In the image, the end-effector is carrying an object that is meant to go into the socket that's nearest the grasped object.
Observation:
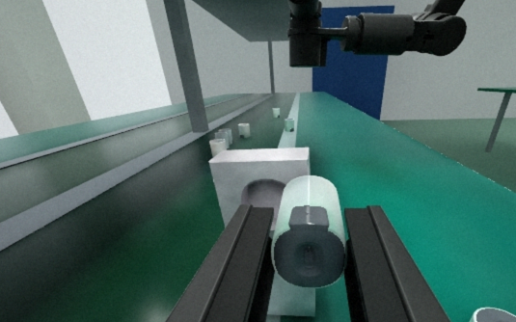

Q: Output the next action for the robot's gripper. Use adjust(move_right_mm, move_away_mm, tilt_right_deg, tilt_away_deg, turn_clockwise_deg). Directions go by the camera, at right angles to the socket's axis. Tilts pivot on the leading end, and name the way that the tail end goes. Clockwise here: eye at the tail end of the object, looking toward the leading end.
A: adjust(-19.8, 7.2, -1, 0, 0)
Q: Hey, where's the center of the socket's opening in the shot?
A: (268, 206)
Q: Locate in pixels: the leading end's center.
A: (310, 202)
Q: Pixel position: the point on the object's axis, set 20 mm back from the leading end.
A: (309, 229)
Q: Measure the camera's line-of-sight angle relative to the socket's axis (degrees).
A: 35.8°
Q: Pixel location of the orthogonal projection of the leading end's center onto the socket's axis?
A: (268, 206)
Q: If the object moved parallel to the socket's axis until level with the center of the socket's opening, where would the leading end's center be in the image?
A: (310, 202)
